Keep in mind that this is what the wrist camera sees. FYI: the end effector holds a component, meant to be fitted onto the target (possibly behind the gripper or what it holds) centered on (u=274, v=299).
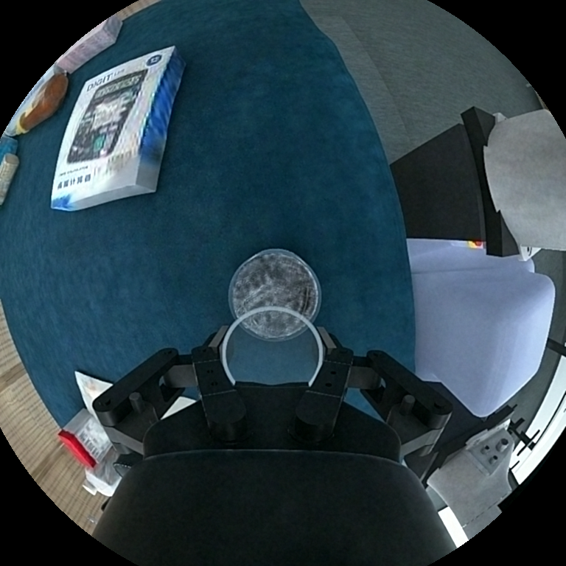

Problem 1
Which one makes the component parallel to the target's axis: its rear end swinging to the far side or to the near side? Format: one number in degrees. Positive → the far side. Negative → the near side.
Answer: 14.7
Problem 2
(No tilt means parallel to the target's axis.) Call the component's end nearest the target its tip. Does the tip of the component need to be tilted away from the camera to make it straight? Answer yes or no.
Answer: no
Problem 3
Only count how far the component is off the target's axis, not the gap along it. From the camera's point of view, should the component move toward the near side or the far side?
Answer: Toward the near side.
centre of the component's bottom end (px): (272, 354)
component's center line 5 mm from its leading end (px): (272, 356)
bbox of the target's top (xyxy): [228, 251, 321, 341]
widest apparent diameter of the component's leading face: 97 px
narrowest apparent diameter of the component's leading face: 91 px
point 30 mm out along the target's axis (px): (273, 315)
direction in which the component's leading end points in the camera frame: [-0.04, 0.06, 1.00]
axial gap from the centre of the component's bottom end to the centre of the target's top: 11.4 mm
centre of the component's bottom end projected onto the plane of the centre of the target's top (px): (272, 345)
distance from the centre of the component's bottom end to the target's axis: 31.5 mm
